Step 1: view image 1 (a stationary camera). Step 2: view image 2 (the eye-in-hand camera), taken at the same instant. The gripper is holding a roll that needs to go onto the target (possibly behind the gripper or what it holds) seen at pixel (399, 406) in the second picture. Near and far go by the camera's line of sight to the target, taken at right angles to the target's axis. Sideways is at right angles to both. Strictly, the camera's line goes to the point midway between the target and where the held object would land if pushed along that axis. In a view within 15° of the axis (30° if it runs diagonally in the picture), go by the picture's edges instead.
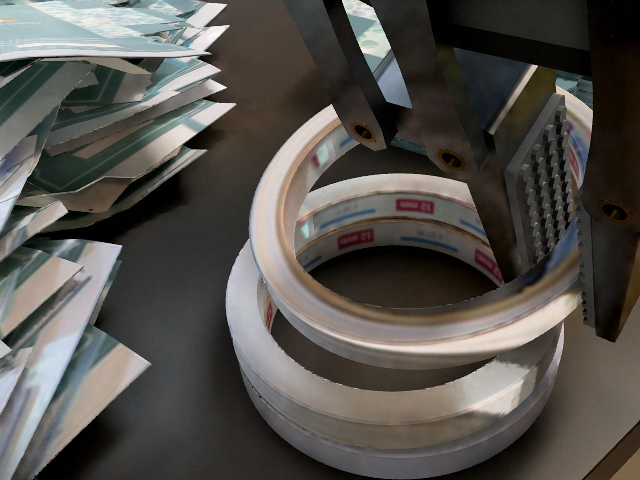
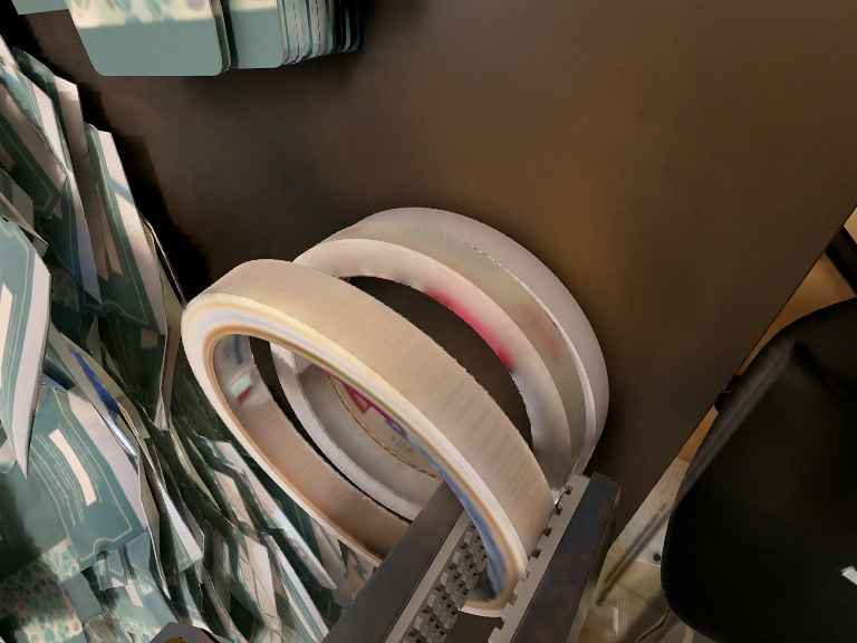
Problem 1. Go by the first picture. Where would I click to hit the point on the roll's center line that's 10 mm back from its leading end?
[426, 188]
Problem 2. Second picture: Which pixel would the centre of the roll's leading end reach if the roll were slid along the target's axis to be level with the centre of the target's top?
[416, 384]
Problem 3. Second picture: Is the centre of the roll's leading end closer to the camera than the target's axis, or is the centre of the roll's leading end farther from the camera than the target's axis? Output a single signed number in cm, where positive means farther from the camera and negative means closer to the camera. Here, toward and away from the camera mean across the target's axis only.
-1.14
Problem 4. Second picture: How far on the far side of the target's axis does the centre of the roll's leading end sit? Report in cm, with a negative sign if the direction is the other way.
-1.14
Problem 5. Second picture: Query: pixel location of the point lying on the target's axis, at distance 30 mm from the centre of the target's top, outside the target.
[328, 485]
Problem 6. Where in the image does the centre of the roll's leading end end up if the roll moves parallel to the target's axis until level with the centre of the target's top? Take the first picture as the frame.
[428, 264]
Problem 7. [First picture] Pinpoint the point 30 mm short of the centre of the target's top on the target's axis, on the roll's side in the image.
[393, 196]
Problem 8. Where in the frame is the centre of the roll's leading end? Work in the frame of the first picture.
[431, 214]
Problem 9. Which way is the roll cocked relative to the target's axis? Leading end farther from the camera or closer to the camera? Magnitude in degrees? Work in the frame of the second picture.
closer, 11 deg
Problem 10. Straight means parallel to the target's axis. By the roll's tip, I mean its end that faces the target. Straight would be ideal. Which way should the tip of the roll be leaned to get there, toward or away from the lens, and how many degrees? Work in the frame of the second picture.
Away from the lens, 11°
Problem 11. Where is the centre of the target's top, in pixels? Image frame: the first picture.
[393, 277]
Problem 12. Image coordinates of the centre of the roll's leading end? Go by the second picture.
[371, 433]
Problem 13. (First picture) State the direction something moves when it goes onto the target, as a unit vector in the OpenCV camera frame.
[0.07, 0.72, 0.69]
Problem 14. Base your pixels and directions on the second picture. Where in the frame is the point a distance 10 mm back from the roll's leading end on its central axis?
[343, 466]
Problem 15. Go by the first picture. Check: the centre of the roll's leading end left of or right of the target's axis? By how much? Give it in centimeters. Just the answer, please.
right, 1.00 cm
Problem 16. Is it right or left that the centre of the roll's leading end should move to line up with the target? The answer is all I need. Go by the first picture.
left
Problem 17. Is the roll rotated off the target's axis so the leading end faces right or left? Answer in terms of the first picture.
right
